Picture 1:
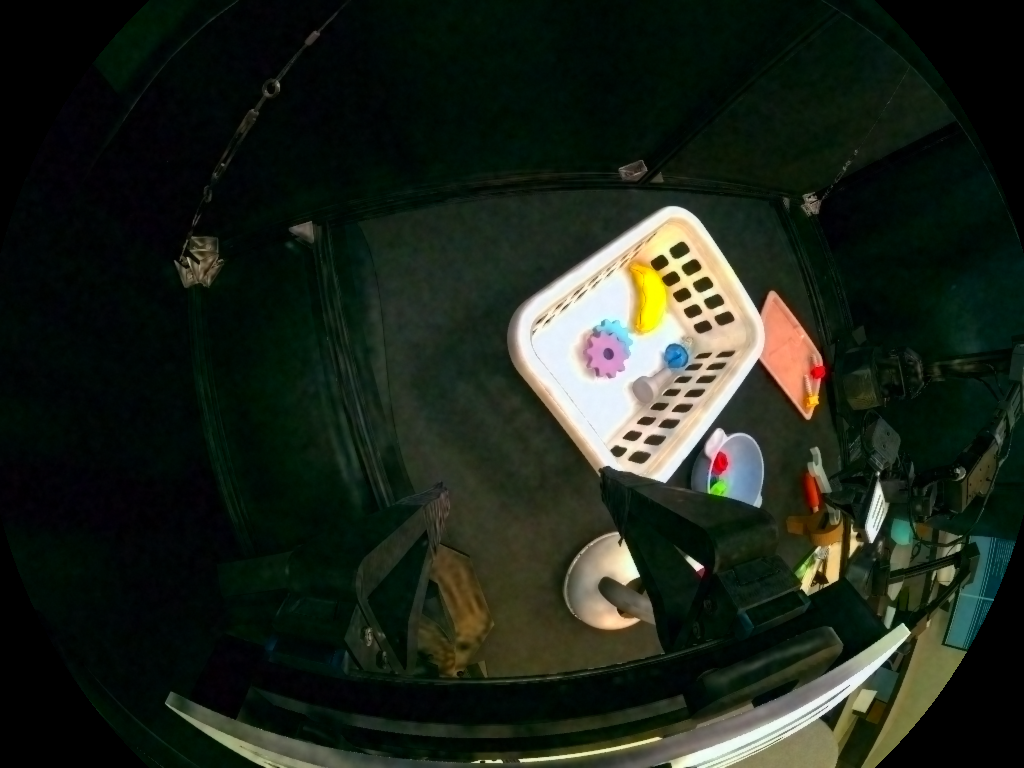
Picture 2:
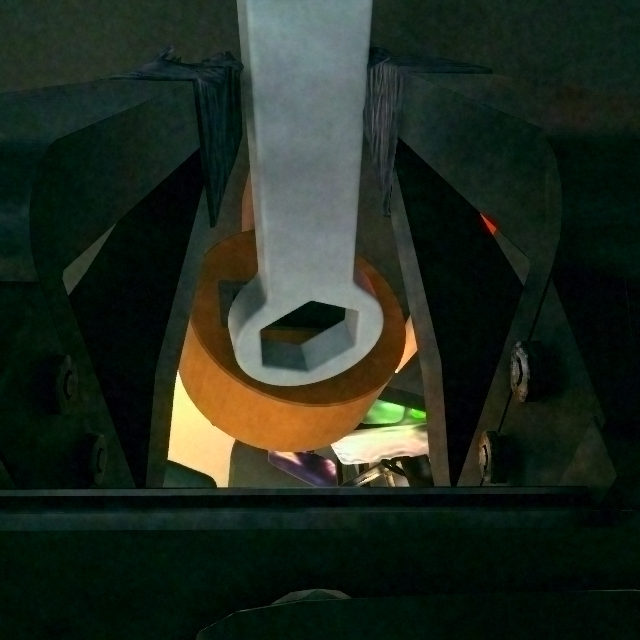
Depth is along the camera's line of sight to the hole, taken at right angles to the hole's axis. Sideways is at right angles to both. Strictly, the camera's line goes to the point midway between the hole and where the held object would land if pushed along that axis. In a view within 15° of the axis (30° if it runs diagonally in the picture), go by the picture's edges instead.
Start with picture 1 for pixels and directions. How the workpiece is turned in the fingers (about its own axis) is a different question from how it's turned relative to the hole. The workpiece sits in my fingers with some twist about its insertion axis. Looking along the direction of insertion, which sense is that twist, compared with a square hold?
Counterclockwise
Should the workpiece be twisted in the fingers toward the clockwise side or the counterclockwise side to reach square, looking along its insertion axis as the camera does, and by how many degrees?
the clockwise side, 15 degrees
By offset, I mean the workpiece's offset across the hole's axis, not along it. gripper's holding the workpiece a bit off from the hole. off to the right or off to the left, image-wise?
to the right
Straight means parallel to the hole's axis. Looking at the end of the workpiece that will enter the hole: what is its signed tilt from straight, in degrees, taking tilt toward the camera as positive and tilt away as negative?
-13°
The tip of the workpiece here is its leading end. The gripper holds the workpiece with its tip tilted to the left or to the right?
The tip is tilted to the right.
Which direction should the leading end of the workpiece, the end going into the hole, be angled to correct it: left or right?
left
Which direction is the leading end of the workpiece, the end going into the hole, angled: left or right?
right
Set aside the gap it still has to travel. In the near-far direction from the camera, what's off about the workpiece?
It's too near the camera.
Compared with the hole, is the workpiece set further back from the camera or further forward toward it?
Further forward
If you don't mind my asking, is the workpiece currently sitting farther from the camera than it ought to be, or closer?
closer
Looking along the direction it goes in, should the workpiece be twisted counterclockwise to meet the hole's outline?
No.
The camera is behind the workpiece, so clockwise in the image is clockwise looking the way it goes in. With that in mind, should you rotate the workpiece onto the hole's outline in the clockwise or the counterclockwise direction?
Rotate it in the clockwise direction.
